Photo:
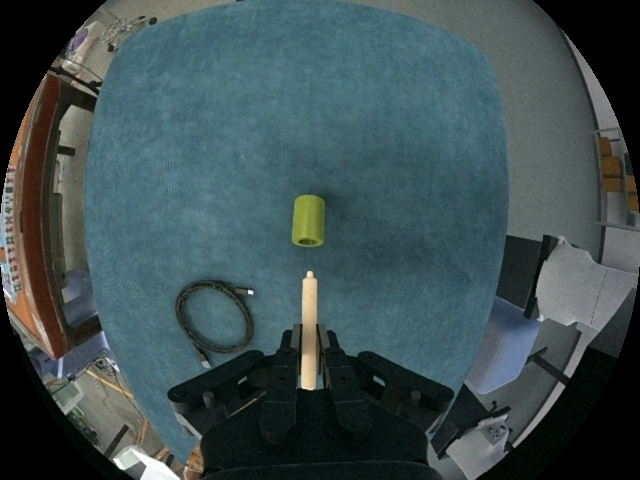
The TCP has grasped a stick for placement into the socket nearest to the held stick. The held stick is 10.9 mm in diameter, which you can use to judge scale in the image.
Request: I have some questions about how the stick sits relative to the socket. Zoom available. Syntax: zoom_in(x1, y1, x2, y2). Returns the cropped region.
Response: zoom_in(270, 230, 380, 340)
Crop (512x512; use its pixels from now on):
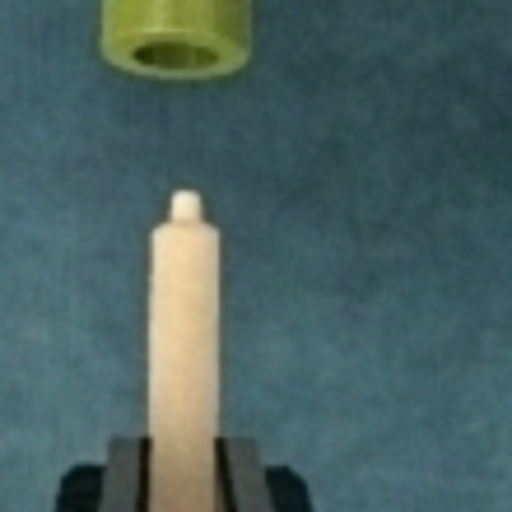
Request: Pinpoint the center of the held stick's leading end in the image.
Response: (186,192)
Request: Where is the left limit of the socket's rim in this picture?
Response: (131,54)
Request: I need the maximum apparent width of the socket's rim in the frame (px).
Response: 87 px
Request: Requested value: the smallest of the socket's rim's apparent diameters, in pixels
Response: 27 px
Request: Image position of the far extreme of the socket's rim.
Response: (174,69)
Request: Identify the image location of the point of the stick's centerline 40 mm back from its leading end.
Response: (182,433)
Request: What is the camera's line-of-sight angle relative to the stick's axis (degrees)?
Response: 80°
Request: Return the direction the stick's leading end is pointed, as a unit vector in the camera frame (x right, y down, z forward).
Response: [0.01, -0.95, 0.32]
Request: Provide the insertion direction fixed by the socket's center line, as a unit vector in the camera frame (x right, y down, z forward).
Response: [0.03, -0.95, 0.32]
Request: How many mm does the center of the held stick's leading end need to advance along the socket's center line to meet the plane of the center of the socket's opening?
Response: 25.6 mm
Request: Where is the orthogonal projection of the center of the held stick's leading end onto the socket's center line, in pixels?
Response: (168,197)
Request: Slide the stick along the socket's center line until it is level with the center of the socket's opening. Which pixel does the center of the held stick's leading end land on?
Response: (192,47)
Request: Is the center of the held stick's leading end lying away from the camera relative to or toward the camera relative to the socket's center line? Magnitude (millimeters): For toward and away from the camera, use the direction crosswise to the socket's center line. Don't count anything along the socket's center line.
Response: Hard to tell from this view: somewhere between 7.0 mm toward and 4.0 mm away. A closer look or another angle would help.
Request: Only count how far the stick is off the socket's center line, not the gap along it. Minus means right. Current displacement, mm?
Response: -3.0 mm
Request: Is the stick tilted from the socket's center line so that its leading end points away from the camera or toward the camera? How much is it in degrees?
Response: 0°
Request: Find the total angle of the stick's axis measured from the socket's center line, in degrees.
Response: 1°
